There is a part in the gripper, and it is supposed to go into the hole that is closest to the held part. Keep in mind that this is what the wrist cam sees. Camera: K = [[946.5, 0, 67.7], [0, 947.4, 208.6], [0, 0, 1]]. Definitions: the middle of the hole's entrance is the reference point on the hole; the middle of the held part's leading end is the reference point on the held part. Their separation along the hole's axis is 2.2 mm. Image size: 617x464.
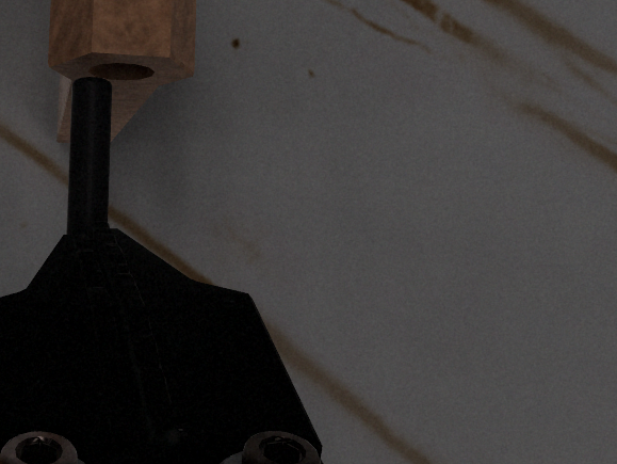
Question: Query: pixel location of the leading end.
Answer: [92, 80]

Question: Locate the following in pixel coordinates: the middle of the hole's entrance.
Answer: [121, 72]

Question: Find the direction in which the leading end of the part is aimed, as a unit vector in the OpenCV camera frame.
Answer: [0.04, -0.99, 0.10]

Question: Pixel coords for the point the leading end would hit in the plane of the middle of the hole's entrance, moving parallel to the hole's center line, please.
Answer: [92, 65]

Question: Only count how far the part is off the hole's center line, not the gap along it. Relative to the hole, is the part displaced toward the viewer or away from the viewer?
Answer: Toward the viewer

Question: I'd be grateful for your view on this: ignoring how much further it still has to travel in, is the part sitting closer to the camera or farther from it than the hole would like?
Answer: closer

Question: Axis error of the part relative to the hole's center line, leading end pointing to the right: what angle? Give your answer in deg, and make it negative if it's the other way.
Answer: 0
